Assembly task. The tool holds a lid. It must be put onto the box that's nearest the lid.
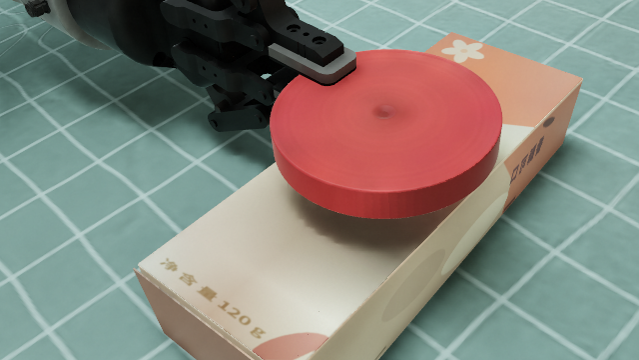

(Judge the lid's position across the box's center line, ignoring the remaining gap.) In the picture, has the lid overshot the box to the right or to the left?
It has overshot to the left.

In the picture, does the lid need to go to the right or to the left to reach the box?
It needs to go to the right.

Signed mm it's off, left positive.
0.7 mm

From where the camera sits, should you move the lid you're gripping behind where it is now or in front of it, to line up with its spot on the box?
Behind

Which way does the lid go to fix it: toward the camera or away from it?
Away from the camera, 5.3 mm.

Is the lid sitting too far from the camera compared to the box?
No
